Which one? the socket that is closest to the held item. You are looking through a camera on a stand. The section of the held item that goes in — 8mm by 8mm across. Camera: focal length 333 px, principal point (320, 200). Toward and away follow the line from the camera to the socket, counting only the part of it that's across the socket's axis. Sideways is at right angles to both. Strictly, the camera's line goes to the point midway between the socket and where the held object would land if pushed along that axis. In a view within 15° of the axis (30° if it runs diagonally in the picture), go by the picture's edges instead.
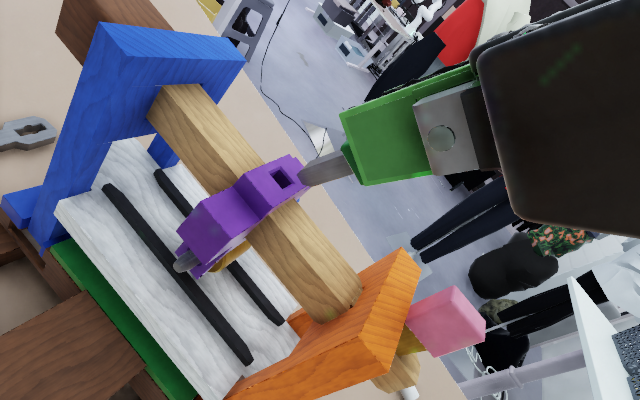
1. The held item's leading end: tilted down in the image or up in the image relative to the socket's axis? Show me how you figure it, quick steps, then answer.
Leading end at (302, 176)
20 mm back along its center line: (340, 163)
If it were straight, that would be at (335, 145)
The difference has a component of 16.2 px down in the image
At about 2.71 px/mm, that's 16.2 / 2.71 = 6.0 mm
Its back end leans asin(6.0 / 20) = 17° that way, so its leading end points up in the image
=> up

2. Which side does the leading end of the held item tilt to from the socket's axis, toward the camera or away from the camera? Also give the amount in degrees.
14 degrees away

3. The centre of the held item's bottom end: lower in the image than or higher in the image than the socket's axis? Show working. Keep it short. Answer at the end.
Leading end at (302, 176), socket at (282, 178)
Gap along the axis ≈ 11.7 mm
Pushed straight in, it lands at (285, 193)
Its miss has a component of 13.1 px down in the image
Scale that way ≈ 2.34 px/mm
Offset = 13.1 / 2.34 = 5.6 mm
=> lower

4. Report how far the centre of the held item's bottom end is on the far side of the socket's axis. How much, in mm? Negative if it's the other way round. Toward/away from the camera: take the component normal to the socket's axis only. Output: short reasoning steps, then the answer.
Leading end at (302, 176), socket at (282, 178)
Gap along the axis ≈ 11.7 mm
Pushed straight in, it lands at (285, 193)
Its miss has a component of 8.2 px toward the camera
Scale that way ≈ 1.34 px/mm
Offset = 8.2 / 1.34 = 6.1 mm
=> -6.1

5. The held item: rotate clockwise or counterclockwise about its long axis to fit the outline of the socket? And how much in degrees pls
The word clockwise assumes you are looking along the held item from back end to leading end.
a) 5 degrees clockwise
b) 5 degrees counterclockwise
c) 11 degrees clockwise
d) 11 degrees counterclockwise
c
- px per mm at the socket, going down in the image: 2.3
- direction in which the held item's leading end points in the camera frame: [-0.73, 0.19, 0.66]
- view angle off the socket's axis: 55 degrees
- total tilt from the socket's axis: 22 degrees
